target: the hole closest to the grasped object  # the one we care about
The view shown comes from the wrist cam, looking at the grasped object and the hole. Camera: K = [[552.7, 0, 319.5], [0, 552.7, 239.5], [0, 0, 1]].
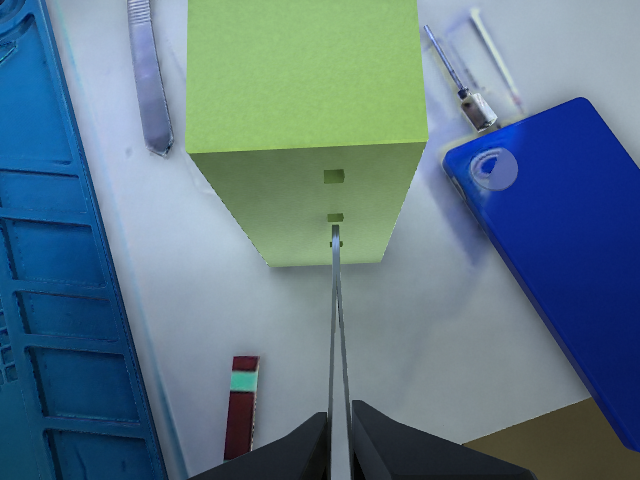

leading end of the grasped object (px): (335, 226)
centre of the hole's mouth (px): (335, 217)
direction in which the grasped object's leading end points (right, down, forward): [-0.01, -0.94, 0.35]
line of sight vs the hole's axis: 75°
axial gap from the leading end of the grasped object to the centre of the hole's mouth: 3.1 mm
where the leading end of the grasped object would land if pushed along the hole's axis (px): (335, 216)
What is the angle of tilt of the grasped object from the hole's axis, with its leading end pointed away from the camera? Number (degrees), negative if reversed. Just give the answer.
+8
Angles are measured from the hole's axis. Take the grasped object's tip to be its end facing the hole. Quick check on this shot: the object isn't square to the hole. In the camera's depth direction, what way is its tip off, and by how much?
Away from the camera, 8°
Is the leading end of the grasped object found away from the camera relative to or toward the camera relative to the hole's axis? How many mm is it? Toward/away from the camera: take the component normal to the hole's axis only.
toward, 1.8 mm
